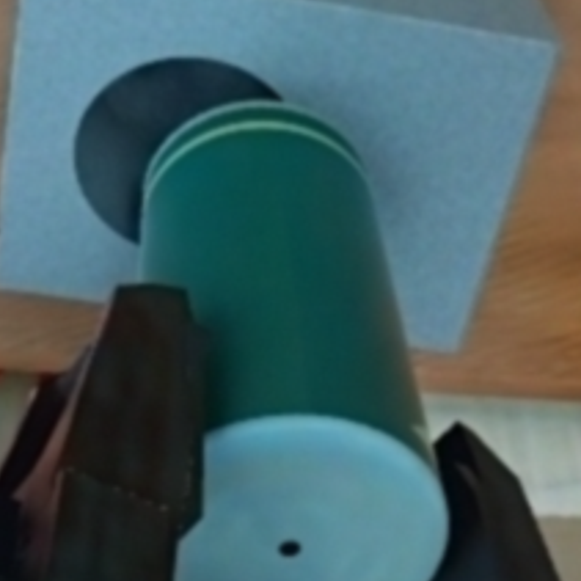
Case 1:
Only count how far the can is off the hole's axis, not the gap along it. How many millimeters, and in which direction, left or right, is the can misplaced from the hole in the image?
12.1 mm, right
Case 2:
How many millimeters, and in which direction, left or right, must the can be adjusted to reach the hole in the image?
12.1 mm, left
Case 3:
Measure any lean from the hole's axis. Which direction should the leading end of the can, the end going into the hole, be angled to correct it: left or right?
right
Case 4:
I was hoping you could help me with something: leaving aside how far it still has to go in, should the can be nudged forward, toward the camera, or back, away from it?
forward
